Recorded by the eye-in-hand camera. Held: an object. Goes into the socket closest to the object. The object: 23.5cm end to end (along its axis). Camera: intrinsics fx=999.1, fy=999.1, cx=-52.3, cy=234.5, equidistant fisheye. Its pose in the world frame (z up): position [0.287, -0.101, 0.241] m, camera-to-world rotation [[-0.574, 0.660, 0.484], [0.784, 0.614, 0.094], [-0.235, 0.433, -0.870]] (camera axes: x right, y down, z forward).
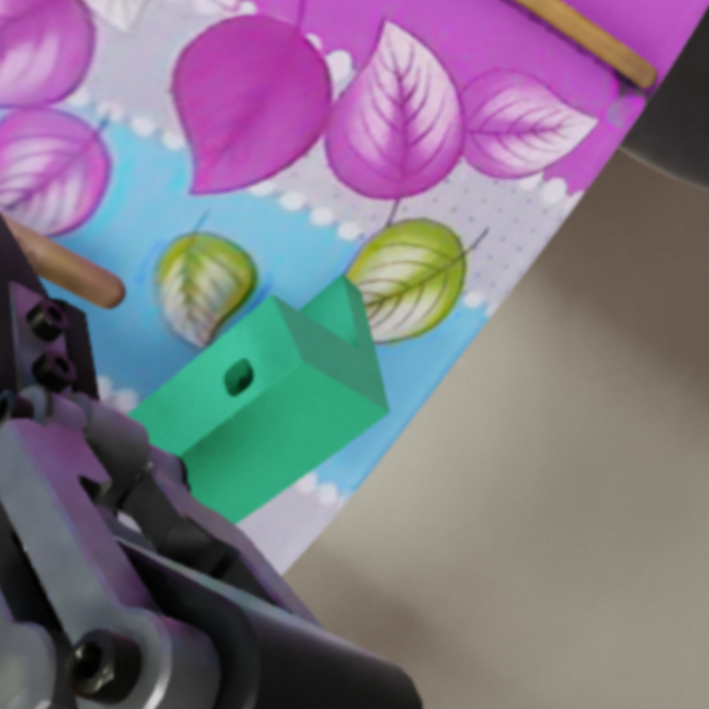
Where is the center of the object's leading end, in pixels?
[119, 297]

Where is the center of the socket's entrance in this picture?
[238, 377]

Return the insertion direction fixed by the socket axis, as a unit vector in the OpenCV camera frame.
[0.79, 0.41, 0.46]

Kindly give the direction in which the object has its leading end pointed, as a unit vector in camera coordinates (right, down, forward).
[0.80, 0.41, 0.44]

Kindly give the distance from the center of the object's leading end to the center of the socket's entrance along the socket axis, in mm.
30.8

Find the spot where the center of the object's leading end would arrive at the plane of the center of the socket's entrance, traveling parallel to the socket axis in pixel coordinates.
[217, 350]

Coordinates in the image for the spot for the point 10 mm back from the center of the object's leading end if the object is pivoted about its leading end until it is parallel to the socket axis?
[83, 277]

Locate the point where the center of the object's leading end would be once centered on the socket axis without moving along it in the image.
[139, 325]

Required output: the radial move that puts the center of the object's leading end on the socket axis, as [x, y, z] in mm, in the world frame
[-2.3, 4.1, 9.0]

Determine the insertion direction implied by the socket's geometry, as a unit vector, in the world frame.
[0.04, 0.91, -0.41]

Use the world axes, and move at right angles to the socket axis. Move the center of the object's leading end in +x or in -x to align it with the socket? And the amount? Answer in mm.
2.3 mm -x

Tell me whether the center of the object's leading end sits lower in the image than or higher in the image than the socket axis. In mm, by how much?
3.0 mm higher

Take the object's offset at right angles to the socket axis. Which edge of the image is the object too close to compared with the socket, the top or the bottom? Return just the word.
top

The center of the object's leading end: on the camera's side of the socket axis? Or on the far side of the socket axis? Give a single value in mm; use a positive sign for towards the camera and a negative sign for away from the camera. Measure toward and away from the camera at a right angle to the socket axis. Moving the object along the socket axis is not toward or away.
-9.7

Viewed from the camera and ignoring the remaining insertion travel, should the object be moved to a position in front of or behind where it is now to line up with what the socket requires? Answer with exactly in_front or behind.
in_front
